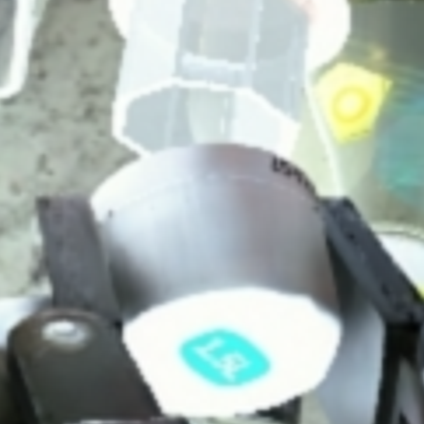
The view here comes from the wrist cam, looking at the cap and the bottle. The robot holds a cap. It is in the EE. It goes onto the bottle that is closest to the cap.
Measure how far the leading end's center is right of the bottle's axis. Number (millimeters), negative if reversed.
+1
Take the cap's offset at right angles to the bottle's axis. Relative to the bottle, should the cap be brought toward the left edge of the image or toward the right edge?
It should be brought toward the left edge.
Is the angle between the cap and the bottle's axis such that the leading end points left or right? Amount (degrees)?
left, 14°
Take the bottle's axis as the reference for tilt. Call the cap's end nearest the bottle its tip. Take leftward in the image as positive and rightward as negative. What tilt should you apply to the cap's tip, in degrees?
-14°
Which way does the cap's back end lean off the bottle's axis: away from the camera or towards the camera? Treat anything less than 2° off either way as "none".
towards
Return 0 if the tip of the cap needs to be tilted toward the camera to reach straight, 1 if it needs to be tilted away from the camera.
0
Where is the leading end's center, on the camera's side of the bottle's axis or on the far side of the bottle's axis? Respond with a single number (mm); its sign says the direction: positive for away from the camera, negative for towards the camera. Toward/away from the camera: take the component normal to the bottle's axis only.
+8
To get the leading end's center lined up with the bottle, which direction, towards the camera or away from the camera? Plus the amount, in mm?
towards, 8 mm
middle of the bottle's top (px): (202, 130)
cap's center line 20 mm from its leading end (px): (222, 344)
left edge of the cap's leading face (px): (82, 222)
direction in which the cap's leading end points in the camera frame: [0.00, -0.72, 0.69]
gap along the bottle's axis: 9 mm
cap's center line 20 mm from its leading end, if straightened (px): (181, 357)
